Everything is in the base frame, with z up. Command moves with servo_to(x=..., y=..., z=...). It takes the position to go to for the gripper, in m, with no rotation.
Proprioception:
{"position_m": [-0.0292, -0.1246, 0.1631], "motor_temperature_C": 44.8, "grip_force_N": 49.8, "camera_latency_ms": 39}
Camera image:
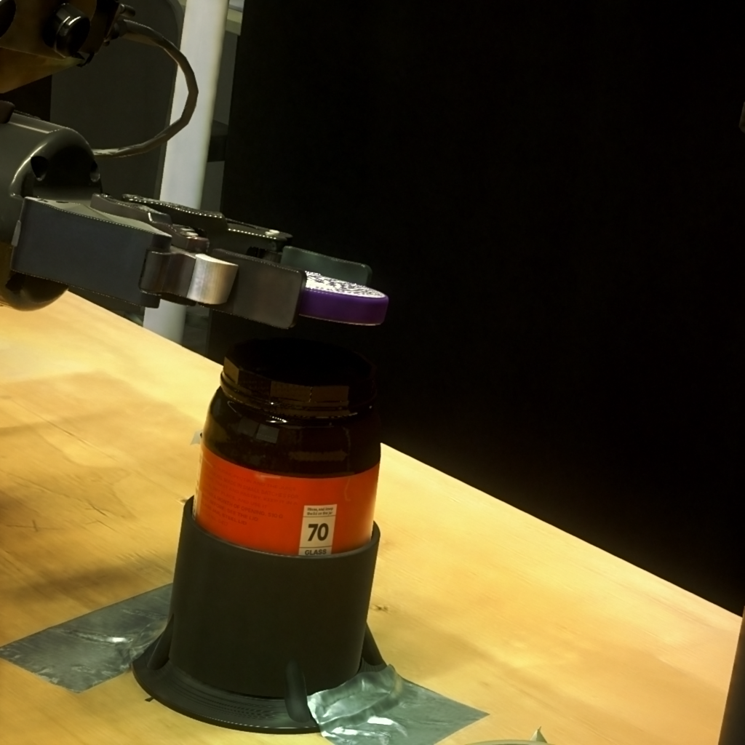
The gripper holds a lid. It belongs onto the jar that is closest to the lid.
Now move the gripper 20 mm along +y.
servo_to(x=-0.0292, y=-0.1046, z=0.1631)
